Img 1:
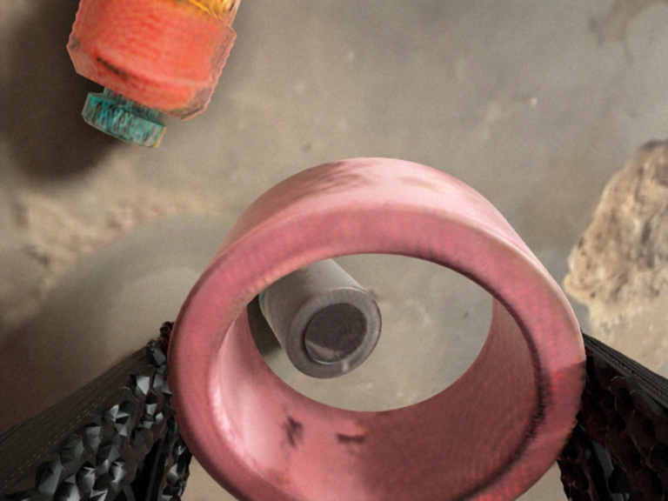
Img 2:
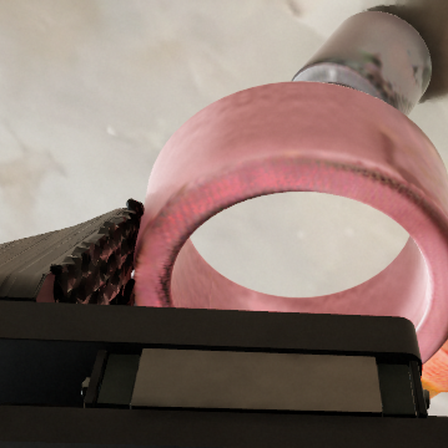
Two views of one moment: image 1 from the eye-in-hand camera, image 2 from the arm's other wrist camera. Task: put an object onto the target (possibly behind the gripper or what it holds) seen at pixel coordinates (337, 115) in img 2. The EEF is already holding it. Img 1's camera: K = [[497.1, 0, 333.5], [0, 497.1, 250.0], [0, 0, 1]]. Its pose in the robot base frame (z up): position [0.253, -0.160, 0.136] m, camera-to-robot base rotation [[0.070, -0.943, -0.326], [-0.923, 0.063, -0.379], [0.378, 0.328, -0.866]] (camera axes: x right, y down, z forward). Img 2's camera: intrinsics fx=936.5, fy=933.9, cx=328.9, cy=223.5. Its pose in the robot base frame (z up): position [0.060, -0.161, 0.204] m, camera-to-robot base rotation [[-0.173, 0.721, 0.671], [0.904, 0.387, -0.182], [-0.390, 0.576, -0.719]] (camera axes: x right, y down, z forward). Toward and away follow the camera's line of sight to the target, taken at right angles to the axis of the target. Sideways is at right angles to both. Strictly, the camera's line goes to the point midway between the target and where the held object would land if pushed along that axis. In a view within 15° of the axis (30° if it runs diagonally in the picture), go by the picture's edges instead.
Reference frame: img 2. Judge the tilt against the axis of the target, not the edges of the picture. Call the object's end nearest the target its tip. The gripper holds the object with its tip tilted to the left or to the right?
The tip is tilted to the left.

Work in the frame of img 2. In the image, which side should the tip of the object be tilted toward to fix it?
Right

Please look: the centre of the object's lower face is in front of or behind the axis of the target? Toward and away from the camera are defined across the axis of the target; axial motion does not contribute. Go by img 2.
behind
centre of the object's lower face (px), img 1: (368, 313)
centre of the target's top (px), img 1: (336, 334)
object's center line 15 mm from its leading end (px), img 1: (369, 353)
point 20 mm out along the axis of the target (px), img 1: (369, 375)
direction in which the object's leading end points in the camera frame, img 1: [0.04, -0.40, 0.92]
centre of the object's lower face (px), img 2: (299, 211)
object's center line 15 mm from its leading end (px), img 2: (300, 253)
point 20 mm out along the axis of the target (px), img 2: (302, 160)
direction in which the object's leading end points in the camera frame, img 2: [-0.03, -0.63, 0.78]
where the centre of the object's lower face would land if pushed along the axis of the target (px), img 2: (331, 167)
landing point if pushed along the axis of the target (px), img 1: (335, 281)
